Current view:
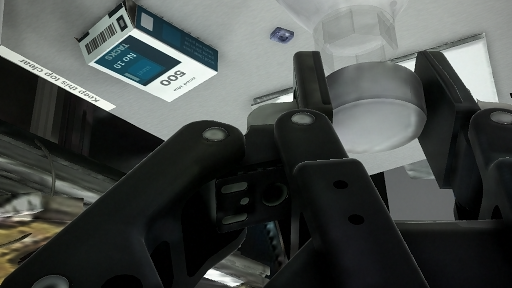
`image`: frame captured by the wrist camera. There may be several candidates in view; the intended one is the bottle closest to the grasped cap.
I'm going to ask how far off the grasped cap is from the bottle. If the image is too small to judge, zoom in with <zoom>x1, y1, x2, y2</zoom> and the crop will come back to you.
<zoom>250, 0, 470, 220</zoom>
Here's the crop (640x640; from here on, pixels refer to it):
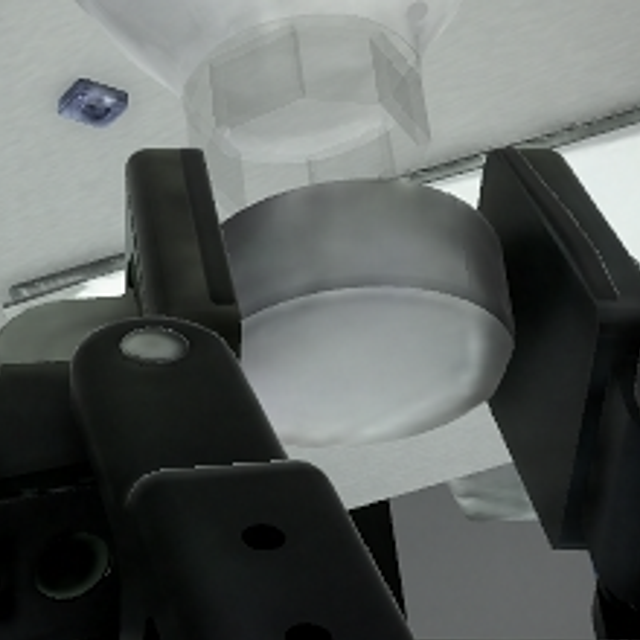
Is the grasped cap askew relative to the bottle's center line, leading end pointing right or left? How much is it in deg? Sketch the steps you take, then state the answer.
Leading end at (340, 267)
10 mm back along its center line: (350, 358)
If it were straight, that would be at (352, 359)
The difference has a component of 1.7 px left
At about 11.05 px/mm, that's 1.7 / 11.05 = 0.2 mm
Its tail end leans asin(0.2 / 10) = 1° that way, so its leading end points right
Answer: right, 1 degree
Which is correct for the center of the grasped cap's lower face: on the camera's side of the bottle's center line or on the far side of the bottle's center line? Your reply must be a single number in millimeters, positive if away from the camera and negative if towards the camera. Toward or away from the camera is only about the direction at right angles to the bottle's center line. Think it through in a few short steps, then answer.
Leading end at (340, 267), bottle at (310, 161)
Gap along the axis ≈ 16.6 mm
Pushed straight on, it lands at (321, 125)
Its miss has a component of 33.9 px towards the camera
Scale that way ≈ 5.79 px/mm
Offset = 33.9 / 5.79 = 5.9 mm
Answer: -5.9
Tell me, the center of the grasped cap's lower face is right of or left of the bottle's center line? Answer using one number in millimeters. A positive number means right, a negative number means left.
1.6
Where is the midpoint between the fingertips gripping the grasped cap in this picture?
(333, 241)
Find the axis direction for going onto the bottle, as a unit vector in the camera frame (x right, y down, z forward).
[-0.03, -0.89, 0.46]
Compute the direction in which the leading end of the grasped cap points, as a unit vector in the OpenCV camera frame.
[0.00, -0.87, 0.49]
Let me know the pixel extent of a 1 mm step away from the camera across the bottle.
5.6
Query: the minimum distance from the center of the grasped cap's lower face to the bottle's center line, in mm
6.1 mm
